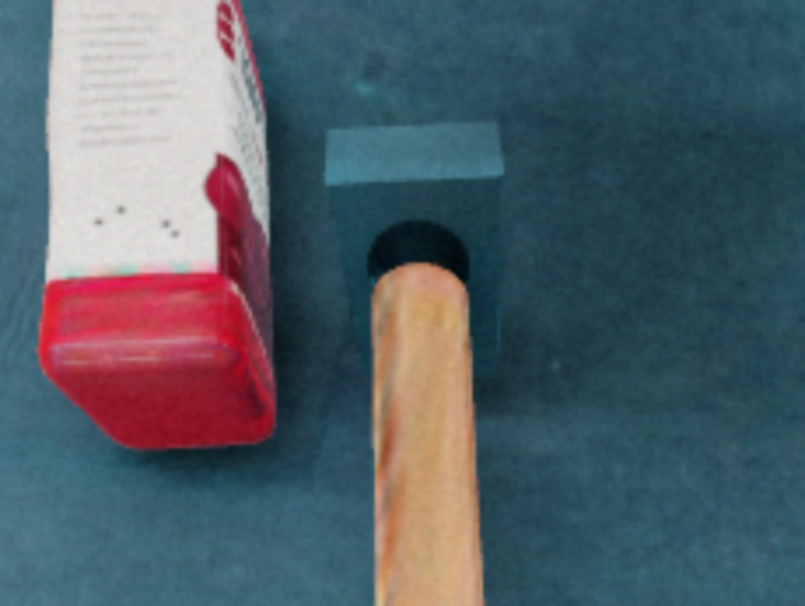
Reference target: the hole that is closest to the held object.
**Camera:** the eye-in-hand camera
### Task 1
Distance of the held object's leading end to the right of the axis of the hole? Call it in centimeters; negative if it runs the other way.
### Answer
0.0

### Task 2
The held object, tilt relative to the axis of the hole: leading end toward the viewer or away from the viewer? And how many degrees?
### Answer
Toward, 12 deg

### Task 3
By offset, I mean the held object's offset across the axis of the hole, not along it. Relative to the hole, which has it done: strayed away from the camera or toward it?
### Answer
toward

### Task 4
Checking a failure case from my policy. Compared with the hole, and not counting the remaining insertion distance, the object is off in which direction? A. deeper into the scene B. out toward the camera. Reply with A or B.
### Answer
B
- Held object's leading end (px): (419, 295)
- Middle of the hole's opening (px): (418, 268)
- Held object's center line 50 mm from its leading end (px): (425, 458)
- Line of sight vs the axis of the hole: 37 deg
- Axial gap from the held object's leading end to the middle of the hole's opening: 1.3 cm
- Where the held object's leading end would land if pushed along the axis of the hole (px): (418, 263)
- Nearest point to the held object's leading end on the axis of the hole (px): (419, 300)
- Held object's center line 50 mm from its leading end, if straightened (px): (425, 435)
